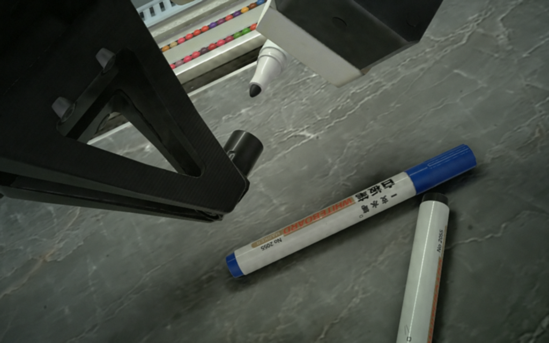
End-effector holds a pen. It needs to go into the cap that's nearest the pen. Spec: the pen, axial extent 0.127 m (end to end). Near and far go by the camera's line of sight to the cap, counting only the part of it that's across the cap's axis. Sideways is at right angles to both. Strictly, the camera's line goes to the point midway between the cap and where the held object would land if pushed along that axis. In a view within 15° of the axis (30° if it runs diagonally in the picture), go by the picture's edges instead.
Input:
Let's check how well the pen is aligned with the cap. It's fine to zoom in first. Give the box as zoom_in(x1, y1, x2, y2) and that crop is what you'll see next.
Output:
zoom_in(150, 0, 320, 170)
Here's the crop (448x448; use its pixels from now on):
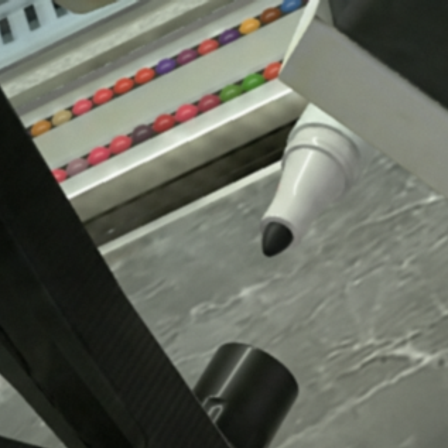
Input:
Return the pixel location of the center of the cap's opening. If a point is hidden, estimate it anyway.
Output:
(257, 373)
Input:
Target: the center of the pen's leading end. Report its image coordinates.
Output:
(266, 254)
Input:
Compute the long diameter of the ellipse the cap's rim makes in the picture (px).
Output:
81 px
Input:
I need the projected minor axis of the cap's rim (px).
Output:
39 px
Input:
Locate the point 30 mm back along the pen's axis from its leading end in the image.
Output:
(339, 134)
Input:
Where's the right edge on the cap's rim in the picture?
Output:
(292, 394)
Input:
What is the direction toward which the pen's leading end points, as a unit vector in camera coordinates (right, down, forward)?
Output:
[-0.37, 0.75, -0.54]
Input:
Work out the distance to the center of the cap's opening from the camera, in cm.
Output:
18.1 cm
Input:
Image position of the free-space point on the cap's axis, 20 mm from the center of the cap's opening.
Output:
(314, 278)
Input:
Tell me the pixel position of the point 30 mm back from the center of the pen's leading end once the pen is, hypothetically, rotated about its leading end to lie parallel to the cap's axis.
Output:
(348, 124)
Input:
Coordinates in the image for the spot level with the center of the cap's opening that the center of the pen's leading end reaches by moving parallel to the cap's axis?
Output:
(221, 326)
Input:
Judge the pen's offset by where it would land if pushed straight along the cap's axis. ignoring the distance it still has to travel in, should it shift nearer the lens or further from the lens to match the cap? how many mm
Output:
further from the lens, 6.3 mm
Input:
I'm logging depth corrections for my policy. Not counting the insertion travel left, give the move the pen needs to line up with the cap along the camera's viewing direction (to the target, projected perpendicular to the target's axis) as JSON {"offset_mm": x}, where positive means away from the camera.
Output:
{"offset_mm": 6.3}
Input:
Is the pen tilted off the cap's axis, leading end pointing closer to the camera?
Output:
yes
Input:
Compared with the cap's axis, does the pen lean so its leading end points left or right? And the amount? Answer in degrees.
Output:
right, 1°
